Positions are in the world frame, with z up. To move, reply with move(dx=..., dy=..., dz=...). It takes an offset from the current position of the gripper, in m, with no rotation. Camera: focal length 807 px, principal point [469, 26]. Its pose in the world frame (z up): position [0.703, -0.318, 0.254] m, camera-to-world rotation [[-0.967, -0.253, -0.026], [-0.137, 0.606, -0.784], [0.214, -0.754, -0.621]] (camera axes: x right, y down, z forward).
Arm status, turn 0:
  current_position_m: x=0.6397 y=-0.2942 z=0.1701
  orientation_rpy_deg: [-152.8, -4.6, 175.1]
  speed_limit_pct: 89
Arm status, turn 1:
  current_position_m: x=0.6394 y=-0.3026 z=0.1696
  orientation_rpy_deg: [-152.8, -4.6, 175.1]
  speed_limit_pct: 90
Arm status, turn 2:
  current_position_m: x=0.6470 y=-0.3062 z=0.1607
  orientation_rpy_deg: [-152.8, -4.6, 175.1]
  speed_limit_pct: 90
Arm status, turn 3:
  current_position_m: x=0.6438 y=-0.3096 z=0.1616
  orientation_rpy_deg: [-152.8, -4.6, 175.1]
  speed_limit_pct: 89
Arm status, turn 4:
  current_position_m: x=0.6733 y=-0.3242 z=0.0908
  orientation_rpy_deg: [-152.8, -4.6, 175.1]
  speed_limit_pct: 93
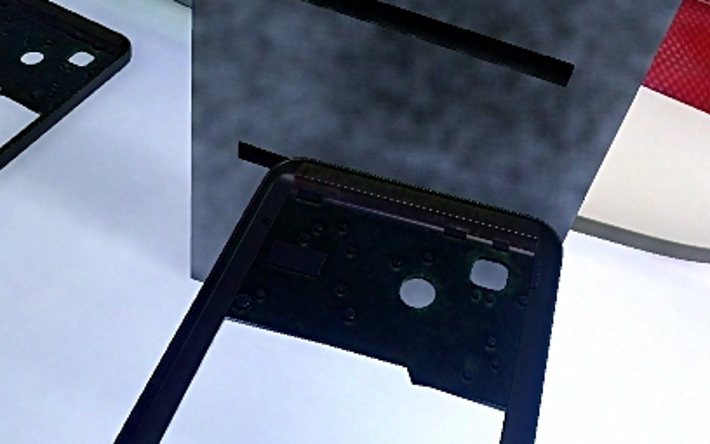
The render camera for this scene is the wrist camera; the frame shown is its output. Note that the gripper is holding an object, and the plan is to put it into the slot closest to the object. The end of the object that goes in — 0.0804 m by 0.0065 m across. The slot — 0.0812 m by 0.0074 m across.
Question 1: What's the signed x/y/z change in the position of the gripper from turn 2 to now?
x=0.0263 y=-0.0180 z=-0.0699

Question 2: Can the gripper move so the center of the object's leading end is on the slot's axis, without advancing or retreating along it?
move(dx=0.0143, dy=-0.0013, dz=-0.0155)

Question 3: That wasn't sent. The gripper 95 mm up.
move(dx=0.0000, dy=0.0000, dz=0.0950)
